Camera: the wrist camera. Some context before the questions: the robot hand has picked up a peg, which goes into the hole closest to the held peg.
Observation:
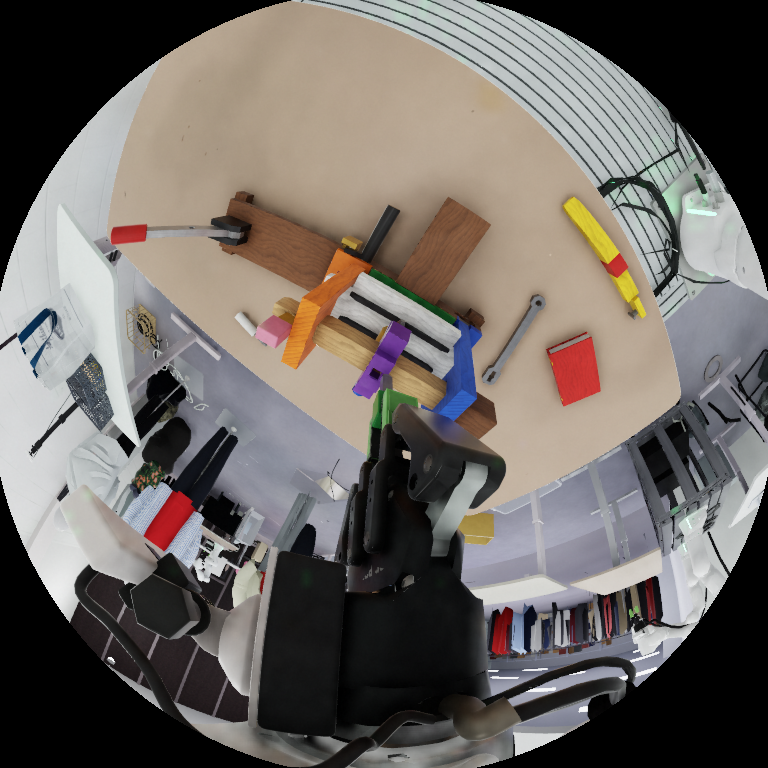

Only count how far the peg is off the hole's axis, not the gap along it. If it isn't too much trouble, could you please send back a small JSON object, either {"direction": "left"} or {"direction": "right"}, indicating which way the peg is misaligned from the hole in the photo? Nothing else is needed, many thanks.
{"direction": "right"}
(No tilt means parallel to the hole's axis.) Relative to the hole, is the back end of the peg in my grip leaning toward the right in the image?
Yes
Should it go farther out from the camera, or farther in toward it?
Farther out from the camera, 5 mm.
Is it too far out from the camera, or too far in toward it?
Too far in toward the camera, 5 mm.
